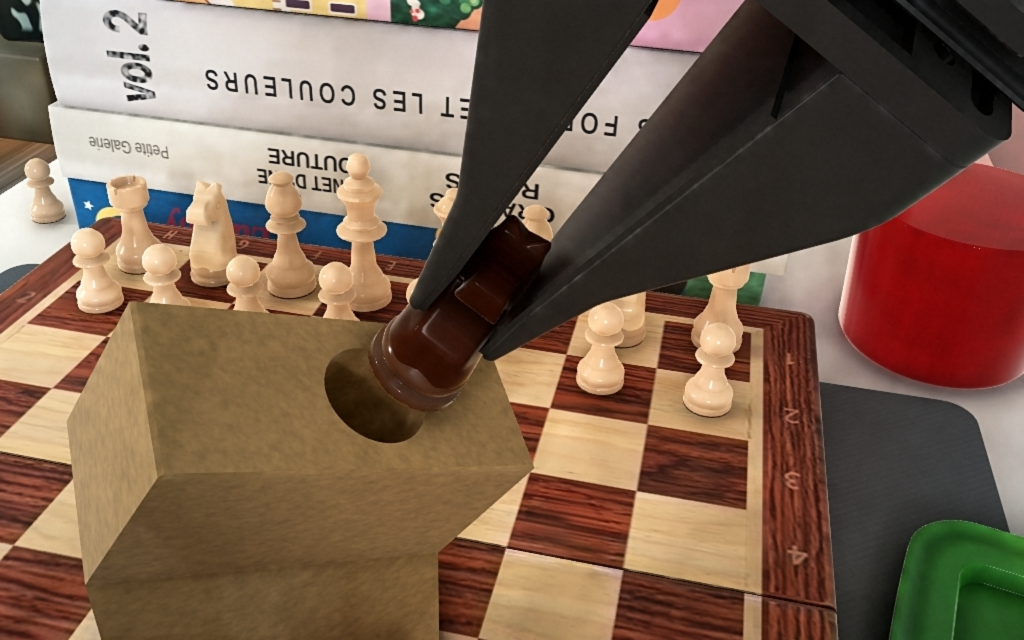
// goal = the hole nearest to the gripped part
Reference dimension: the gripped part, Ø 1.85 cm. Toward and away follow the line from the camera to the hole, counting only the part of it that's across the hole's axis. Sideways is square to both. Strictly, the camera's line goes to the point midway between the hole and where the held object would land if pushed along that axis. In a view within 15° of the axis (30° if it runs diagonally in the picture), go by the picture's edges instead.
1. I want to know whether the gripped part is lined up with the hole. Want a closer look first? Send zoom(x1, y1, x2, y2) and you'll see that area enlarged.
zoom(270, 150, 620, 500)
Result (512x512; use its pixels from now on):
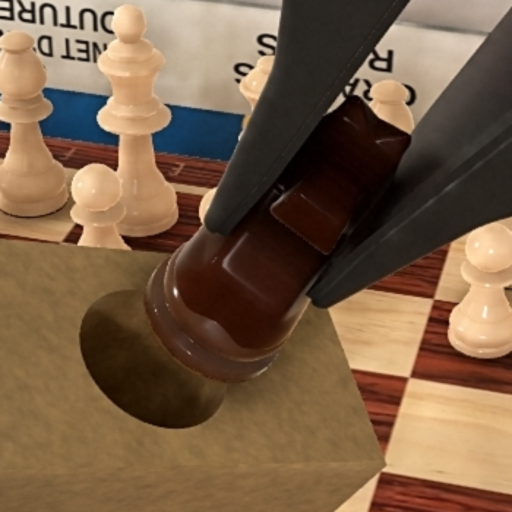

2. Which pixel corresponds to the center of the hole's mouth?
(155, 357)

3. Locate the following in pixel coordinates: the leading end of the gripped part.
(209, 321)

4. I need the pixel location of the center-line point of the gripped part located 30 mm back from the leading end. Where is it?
(339, 173)

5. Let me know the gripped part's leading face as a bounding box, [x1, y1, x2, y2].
[143, 261, 272, 384]

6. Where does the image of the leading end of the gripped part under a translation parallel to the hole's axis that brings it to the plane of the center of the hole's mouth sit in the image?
(199, 332)

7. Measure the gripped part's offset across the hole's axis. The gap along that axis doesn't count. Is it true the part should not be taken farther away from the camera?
Yes

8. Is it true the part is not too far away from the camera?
No
